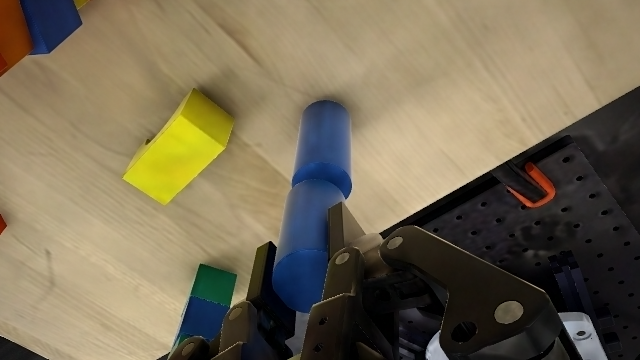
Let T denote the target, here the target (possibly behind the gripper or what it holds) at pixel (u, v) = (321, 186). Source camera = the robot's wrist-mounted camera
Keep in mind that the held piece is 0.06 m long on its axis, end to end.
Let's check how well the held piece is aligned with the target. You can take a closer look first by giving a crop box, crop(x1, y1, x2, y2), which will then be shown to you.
crop(160, 100, 420, 360)
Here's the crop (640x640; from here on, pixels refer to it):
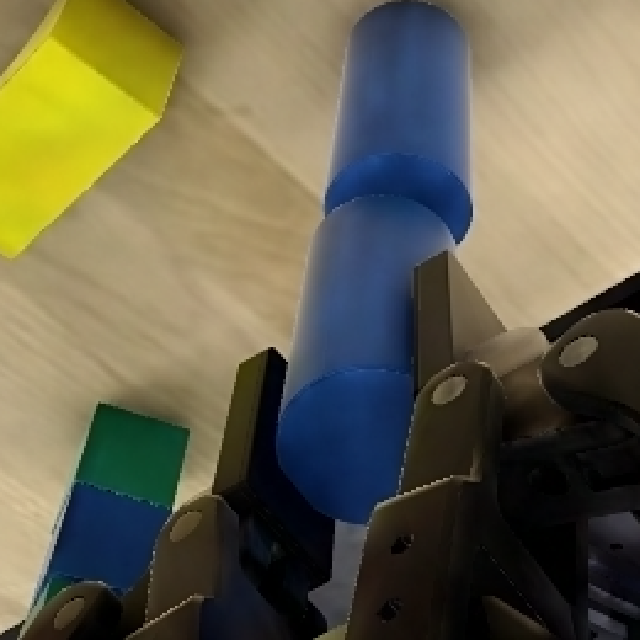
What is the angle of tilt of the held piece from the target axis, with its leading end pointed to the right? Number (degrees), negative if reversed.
-1
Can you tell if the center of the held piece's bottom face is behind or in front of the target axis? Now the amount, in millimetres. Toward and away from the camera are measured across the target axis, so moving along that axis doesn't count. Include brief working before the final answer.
Leading end at (382, 262), target at (397, 213)
Gap along the axis ≈ 8.9 mm
Pushed straight on, it lands at (385, 232)
Its miss has a component of 20.3 px away from the viewer
Scale that way ≈ 3.89 px/mm
Offset = 20.3 / 3.89 = 5.2 mm
So: behind, 5.2 mm
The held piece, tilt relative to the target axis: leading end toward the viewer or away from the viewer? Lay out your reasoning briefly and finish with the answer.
If it were straight, the held piece would be seen about 41° from end-on
It's seen about 28° from end-on
Its back end leans 41 - 28 = 13° toward the viewer, so its leading end points away from the viewer
So: away
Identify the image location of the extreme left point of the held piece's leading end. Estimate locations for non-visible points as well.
(307, 257)
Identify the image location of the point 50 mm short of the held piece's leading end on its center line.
(375, 412)
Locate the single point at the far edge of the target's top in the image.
(393, 269)
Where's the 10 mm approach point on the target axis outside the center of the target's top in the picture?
(395, 246)
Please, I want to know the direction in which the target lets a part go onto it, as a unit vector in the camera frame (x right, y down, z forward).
[0.04, -0.62, 0.78]
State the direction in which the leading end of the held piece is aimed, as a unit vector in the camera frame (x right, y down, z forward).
[0.02, -0.42, 0.91]
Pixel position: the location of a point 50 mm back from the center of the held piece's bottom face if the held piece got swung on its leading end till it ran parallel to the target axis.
(367, 467)
